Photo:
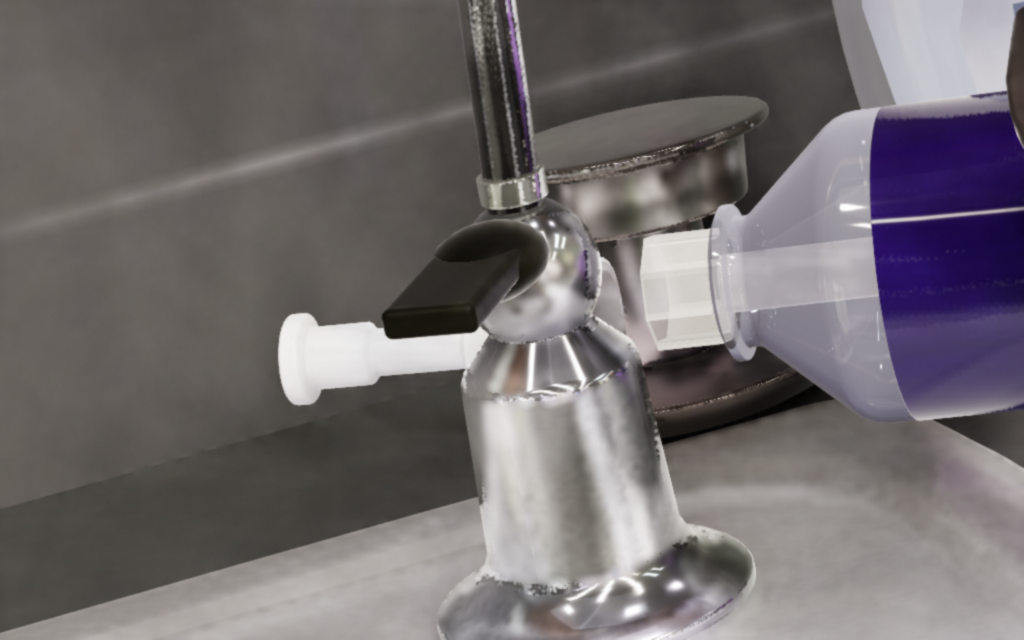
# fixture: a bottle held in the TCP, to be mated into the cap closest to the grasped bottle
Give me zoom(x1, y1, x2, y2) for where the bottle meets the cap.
zoom(434, 0, 1024, 590)
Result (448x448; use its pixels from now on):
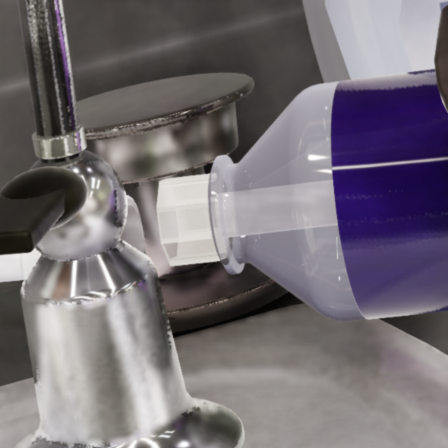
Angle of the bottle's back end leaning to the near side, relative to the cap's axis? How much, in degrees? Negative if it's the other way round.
1
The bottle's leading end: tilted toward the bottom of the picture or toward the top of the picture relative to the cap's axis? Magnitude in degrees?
3 degrees down
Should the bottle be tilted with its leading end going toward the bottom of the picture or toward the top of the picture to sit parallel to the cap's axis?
Up
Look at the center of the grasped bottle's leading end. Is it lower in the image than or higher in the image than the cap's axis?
Higher
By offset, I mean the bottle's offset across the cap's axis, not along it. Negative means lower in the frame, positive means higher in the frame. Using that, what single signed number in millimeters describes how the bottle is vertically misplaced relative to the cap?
+6.1 mm
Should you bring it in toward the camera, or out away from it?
In toward the camera
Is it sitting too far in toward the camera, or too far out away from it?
Too far out away from it
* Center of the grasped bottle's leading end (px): (168, 222)
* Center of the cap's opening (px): (132, 254)
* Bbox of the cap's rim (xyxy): [119, 204, 144, 304]
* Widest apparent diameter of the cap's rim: 100 px
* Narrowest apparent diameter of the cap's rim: 24 px
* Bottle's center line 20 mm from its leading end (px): (265, 211)
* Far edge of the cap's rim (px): (144, 253)
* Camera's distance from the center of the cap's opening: 51.3 cm
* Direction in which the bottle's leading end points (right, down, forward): [-0.95, 0.11, 0.28]
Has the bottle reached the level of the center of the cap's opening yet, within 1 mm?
No
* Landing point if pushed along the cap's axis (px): (140, 224)
